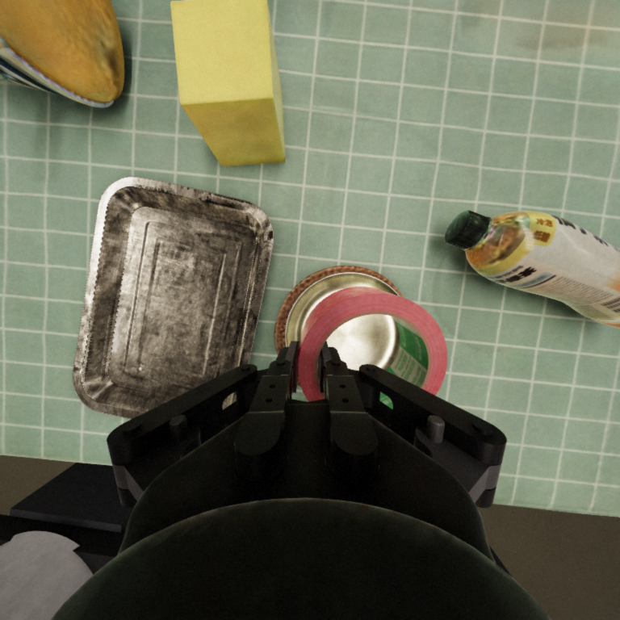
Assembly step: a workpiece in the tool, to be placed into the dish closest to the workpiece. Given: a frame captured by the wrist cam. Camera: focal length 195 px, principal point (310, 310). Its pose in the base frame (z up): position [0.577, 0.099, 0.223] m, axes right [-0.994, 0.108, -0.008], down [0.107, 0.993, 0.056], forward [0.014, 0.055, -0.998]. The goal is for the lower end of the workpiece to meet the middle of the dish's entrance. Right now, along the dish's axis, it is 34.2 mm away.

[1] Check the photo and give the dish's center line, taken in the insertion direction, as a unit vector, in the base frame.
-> [0.00, 0.00, -1.00]
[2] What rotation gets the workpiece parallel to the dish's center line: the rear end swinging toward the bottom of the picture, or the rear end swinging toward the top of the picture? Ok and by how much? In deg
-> 10° up
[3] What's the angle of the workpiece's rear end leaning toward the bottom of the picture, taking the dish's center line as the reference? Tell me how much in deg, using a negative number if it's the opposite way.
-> 10
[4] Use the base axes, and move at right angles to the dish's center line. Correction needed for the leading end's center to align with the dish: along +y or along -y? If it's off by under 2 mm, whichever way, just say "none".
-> none
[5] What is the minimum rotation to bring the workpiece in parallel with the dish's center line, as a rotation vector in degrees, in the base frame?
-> [10, -1, 0]
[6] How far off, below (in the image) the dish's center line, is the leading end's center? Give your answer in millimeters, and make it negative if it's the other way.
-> -1
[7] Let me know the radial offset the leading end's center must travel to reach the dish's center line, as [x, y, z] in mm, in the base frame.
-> [0.4, 1.2, 0.0]
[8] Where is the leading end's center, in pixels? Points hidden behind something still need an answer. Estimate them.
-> (357, 343)
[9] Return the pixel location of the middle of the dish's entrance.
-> (349, 337)
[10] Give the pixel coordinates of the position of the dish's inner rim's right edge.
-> (412, 337)
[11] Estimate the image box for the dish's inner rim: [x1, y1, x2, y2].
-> [287, 274, 412, 398]
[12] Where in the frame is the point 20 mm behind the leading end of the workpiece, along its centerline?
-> (363, 353)
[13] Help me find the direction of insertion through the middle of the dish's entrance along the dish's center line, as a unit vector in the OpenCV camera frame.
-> [0.01, -0.06, 1.00]
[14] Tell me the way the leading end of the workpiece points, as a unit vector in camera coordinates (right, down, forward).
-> [0.00, -0.22, 0.97]
